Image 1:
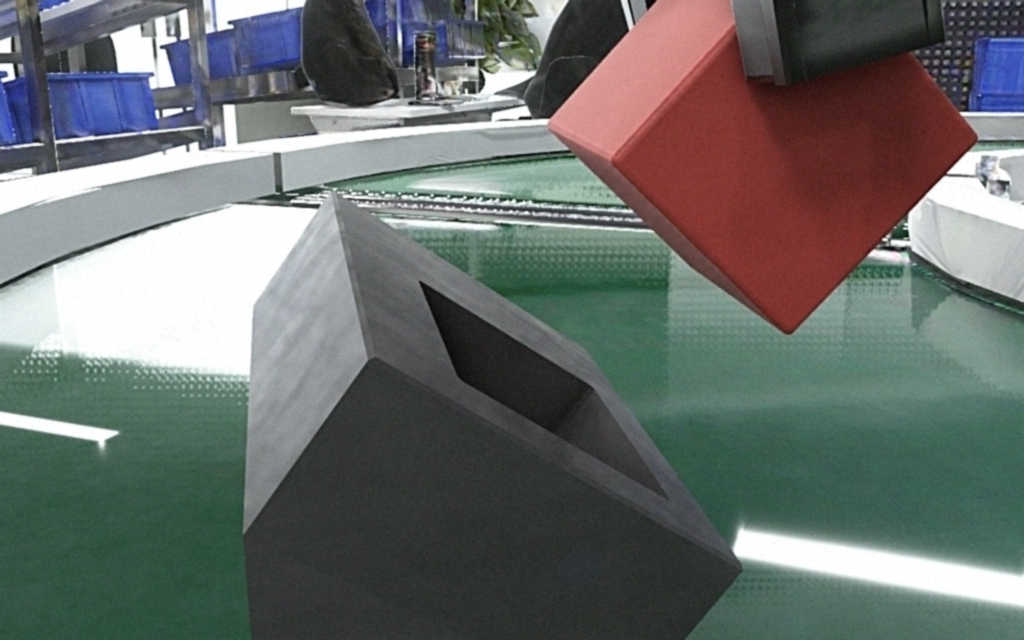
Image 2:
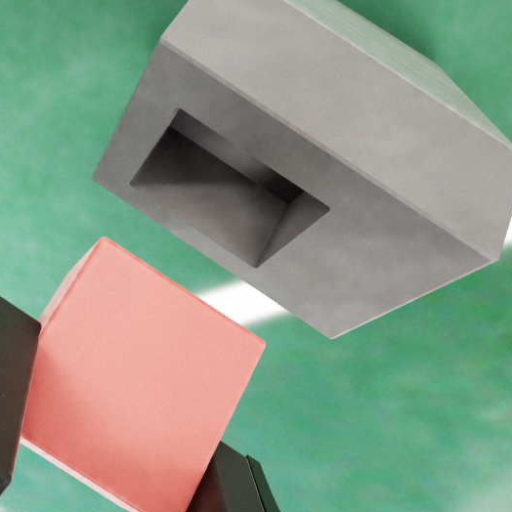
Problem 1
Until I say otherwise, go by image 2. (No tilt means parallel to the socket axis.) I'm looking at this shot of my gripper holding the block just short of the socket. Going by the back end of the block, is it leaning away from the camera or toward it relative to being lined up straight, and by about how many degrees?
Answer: Away from the camera, 8°

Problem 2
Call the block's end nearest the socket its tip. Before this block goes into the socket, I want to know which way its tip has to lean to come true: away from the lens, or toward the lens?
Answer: Away from the lens
